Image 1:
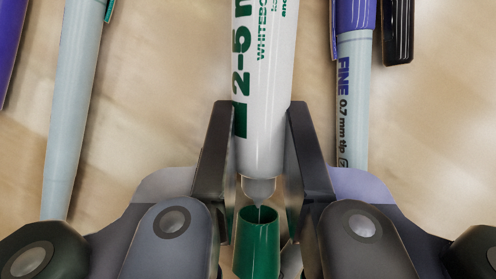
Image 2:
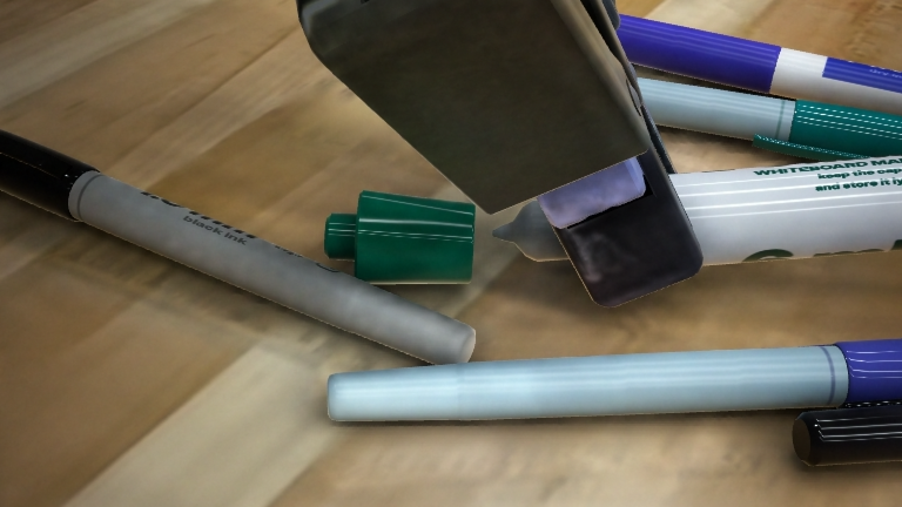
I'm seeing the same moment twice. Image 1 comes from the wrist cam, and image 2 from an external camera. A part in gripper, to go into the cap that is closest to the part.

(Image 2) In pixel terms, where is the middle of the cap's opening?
(472, 243)
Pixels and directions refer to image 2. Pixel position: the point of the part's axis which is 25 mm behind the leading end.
(623, 223)
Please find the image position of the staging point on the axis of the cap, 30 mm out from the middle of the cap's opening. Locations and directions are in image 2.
(627, 250)
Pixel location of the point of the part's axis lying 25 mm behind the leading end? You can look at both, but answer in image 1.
(260, 141)
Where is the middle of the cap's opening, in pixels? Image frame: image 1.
(258, 213)
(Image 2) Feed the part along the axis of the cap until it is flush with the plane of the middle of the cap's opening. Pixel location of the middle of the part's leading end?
(473, 232)
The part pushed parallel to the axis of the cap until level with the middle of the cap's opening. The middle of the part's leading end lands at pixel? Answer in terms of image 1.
(257, 216)
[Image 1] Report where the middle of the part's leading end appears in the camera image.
(257, 207)
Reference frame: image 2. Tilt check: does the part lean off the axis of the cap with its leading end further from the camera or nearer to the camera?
Further
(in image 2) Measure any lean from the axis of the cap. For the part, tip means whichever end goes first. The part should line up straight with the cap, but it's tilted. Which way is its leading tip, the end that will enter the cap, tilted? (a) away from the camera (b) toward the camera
a
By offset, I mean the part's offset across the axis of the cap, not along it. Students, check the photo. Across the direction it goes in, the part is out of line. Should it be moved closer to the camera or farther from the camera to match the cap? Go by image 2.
Farther
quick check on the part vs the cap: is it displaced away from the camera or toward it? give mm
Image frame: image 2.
toward the camera, 1.0 mm
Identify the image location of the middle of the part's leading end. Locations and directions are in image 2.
(492, 233)
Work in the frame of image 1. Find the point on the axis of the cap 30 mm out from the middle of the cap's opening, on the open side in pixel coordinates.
(262, 133)
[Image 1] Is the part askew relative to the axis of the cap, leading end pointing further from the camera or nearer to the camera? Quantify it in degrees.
8° further
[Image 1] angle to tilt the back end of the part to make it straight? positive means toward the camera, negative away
-8°
